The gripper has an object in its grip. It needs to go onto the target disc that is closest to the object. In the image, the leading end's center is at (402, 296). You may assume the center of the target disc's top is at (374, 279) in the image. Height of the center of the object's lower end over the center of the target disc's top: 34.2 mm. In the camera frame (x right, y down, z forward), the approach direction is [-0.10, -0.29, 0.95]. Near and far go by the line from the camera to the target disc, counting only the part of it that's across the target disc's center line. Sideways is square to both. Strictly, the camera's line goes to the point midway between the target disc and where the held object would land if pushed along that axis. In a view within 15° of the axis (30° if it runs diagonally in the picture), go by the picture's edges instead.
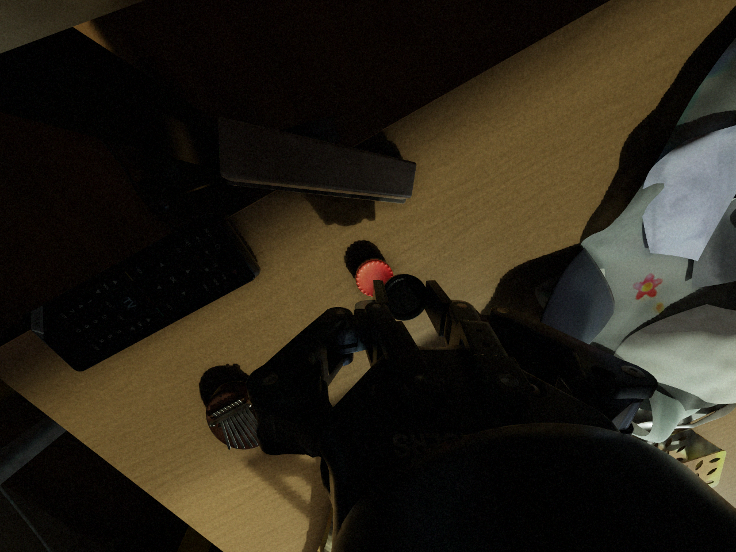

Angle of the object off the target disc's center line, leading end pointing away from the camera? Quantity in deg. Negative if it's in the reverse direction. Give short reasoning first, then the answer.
Leading end at (402, 296)
10 mm back along its center line: (405, 298)
If it were straight, that would be at (406, 301)
The difference has a component of 3.1 px closer to the camera
At about 1.36 px/mm, that's 3.1 / 1.36 = 2.3 mm
Its back end leans asin(2.3 / 10) = 13° that way, so its leading end points farther from the camera
=> 13
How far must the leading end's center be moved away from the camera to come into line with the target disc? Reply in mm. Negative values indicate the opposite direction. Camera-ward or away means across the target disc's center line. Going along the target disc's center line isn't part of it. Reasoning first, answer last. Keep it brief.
Leading end at (402, 296), target disc at (374, 279)
Gap along the axis ≈ 34.2 mm
Pushed straight on, it lands at (393, 281)
Its miss has a component of 10.5 px farther from the camera
Scale that way ≈ 1.12 px/mm
Offset = 10.5 / 1.12 = 9.4 mm
=> -9.4
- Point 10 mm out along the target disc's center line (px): (376, 283)
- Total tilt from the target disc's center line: 13 deg
